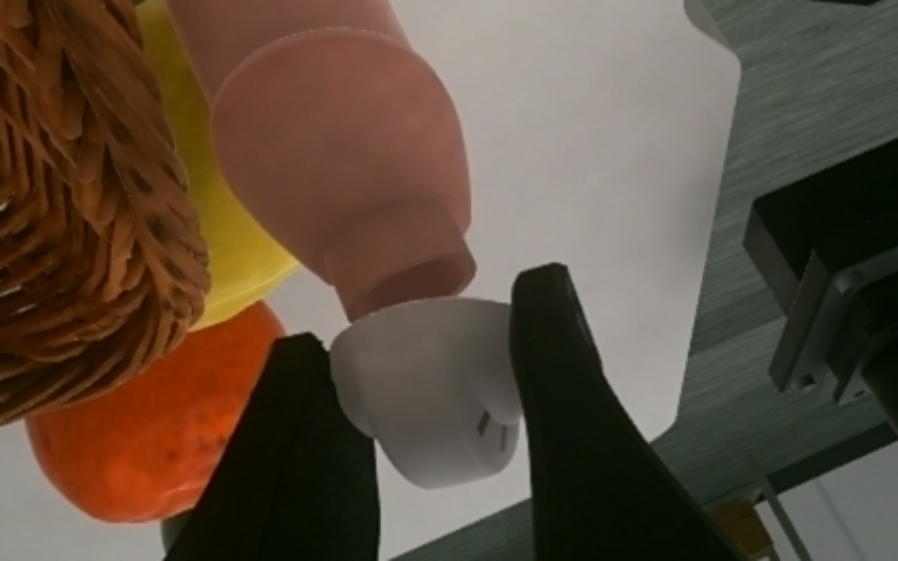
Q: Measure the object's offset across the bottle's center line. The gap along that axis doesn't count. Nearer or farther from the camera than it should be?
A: farther
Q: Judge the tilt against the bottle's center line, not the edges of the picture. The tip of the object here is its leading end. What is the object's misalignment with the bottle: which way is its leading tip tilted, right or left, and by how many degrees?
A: Right, 15.8 degrees
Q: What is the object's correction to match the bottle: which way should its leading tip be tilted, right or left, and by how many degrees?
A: Left, 15.8 degrees
